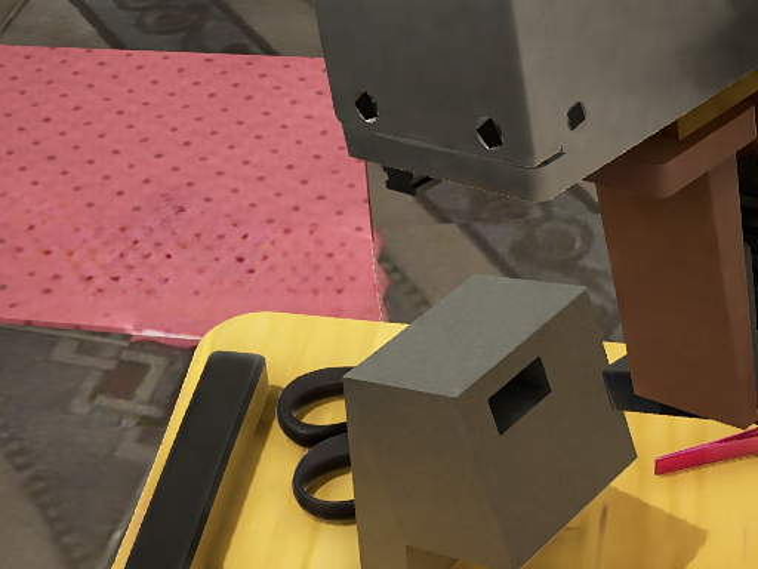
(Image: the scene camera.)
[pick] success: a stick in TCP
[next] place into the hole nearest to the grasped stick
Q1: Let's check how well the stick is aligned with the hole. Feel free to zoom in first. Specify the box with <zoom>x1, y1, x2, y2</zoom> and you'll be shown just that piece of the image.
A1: <zoom>470, 160, 730, 420</zoom>
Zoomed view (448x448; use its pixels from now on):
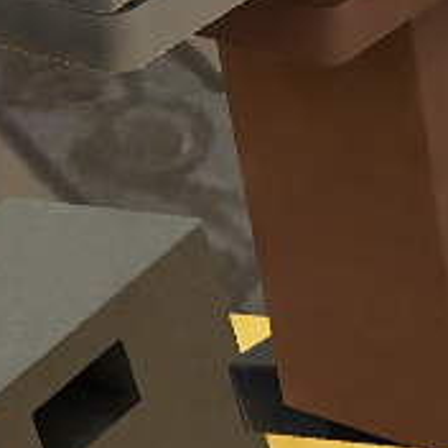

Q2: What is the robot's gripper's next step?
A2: Swing the stick's back end 3° toward the bottom of the picture and 4° to the far side, pivoting on its leading end. Turn it 7° counterclockwise, as seen from its back end. Move the stick 9 mm toward the bottom of the picture. Then slide it straight in.

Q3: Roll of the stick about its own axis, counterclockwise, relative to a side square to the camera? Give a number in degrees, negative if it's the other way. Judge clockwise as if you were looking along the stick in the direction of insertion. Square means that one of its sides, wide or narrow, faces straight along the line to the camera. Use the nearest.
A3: +28

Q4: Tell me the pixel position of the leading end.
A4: x=279, y=366

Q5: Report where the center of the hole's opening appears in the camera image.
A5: x=87, y=406

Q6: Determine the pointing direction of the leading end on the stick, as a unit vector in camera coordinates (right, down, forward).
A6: [-0.64, -0.03, 0.76]

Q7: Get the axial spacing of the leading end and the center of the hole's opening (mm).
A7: 30 mm
